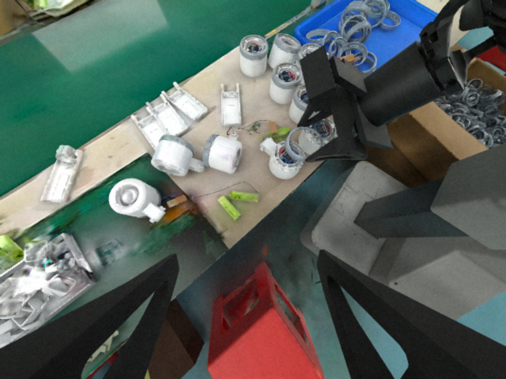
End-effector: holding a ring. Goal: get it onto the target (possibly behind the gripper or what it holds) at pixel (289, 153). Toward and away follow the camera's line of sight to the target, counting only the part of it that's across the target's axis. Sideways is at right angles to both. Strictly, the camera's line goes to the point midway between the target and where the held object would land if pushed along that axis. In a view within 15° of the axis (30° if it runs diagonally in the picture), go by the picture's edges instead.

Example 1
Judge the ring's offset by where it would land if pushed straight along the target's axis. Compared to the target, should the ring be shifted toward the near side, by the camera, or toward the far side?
Toward the near side, 22 mm.
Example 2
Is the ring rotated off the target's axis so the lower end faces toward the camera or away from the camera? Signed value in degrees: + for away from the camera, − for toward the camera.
7
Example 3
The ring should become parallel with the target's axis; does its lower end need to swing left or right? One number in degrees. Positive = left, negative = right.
3
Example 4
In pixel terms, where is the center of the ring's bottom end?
[303, 144]
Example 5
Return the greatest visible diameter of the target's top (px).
31 px
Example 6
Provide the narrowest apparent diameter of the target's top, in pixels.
27 px
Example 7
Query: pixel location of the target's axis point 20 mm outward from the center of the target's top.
[292, 147]
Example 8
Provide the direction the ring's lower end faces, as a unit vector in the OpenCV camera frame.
[0.08, 0.19, 0.98]
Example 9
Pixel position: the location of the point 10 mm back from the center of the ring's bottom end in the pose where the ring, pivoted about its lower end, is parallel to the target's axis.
[305, 141]
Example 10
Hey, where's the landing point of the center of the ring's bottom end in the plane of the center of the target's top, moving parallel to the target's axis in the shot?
[302, 147]
